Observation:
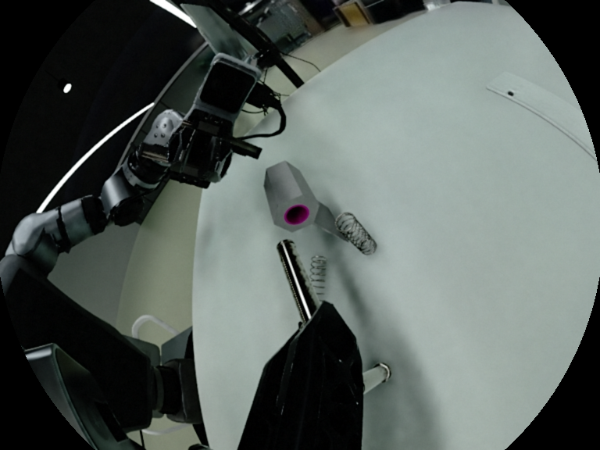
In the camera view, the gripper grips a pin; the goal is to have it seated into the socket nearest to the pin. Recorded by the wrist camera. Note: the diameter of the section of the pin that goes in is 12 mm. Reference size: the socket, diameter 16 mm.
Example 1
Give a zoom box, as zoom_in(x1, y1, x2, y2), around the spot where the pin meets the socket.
zoom_in(200, 180, 320, 300)
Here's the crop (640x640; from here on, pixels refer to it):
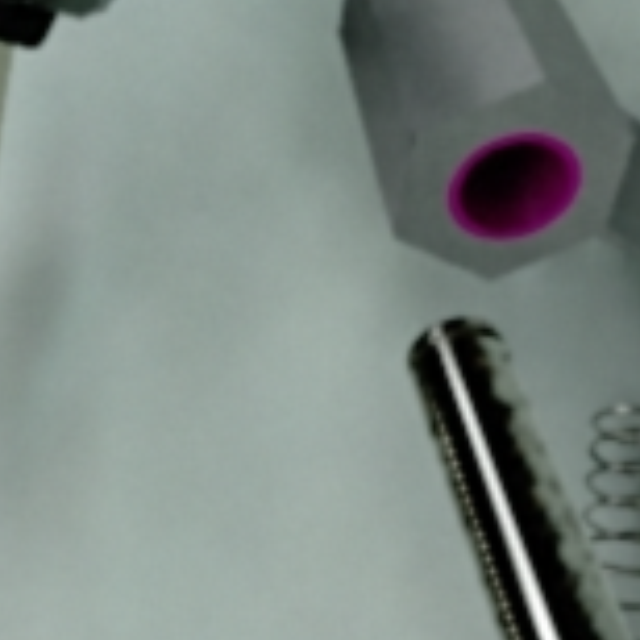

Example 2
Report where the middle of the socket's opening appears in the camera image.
[515, 188]

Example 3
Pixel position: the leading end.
[453, 349]

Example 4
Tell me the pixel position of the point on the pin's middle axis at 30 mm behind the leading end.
[531, 553]

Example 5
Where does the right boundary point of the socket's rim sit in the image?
[570, 168]

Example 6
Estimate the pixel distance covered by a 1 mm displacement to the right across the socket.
7.3

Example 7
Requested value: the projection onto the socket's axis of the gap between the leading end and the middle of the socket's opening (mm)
24.7 mm

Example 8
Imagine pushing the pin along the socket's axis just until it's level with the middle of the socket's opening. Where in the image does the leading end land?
[412, 214]

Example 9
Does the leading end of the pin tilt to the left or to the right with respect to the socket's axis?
Left

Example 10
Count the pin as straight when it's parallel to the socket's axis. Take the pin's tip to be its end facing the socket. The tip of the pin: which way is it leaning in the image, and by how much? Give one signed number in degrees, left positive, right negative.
3°

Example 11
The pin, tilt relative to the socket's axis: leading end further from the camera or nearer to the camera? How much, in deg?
Further, 2°

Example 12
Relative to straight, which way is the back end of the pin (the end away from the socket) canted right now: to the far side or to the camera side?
Camera side
